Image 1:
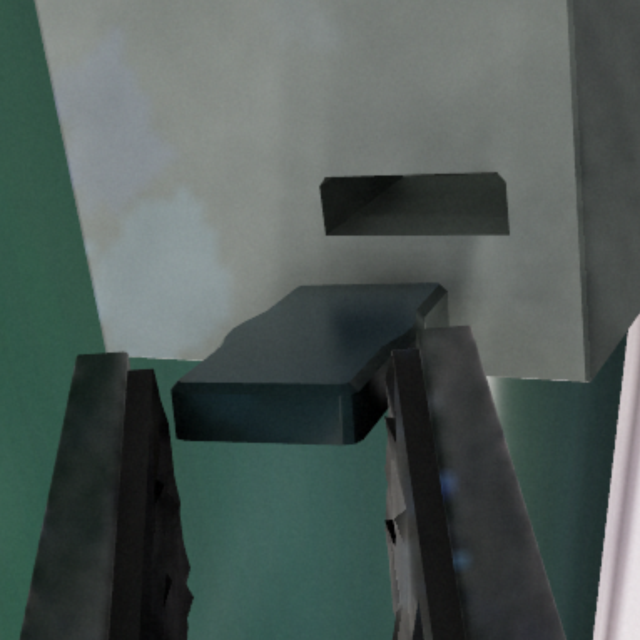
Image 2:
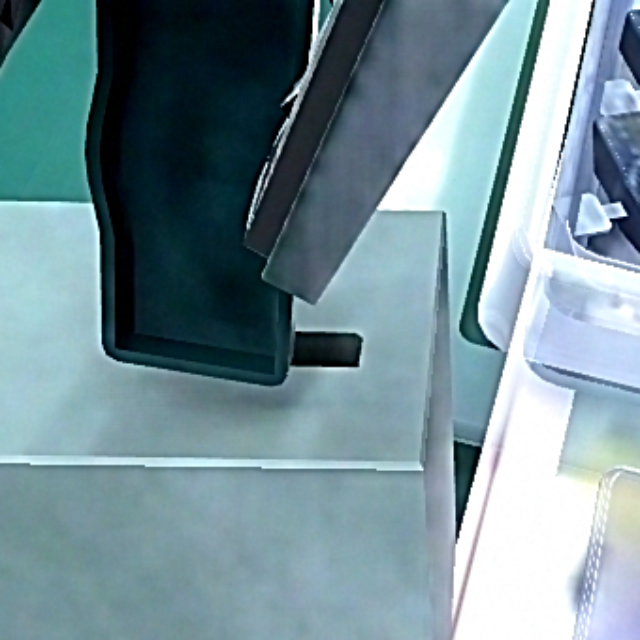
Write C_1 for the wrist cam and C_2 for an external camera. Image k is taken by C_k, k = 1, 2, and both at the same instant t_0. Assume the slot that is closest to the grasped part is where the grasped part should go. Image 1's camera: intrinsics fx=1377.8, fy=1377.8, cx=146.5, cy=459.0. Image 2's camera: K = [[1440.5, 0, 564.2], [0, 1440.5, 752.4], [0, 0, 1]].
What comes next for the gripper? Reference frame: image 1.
Tilt the grasped part's tail end 8° to the left and 8° toward the bottom of the picture, pivoting on its leading end. Shift the grasped part 1 mm to the right and 9 mm toward the top of the picture. Then guide it straight in.
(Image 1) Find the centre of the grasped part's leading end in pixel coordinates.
[372, 305]
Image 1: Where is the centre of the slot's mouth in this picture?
[411, 205]
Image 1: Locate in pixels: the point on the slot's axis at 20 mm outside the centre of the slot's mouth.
[319, 278]
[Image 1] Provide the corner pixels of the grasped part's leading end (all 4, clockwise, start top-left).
[294, 283], [450, 280], [452, 328], [298, 328]
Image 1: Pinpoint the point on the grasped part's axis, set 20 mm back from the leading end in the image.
[310, 365]
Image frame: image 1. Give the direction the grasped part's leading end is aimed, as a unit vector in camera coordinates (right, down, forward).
[0.40, -0.34, 0.85]
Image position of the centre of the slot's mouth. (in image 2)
[258, 347]
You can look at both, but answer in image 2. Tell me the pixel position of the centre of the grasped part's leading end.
[199, 362]
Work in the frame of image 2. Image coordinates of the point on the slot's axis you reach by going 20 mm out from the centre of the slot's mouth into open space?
[227, 126]
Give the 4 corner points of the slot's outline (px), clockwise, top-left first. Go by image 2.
[161, 328], [363, 332], [358, 367], [149, 363]
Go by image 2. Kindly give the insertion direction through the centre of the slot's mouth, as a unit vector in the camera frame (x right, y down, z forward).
[-0.03, 0.69, 0.73]
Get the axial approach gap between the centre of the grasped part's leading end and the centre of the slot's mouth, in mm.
4
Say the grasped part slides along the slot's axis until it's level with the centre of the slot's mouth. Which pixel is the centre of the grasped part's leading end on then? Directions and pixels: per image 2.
[206, 400]
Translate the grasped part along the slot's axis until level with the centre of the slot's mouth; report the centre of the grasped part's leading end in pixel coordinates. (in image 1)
[387, 291]
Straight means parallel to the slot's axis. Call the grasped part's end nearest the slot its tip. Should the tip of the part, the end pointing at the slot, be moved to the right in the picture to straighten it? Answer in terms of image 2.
Yes
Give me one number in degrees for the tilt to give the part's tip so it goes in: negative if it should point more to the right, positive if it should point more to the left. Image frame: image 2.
-10°
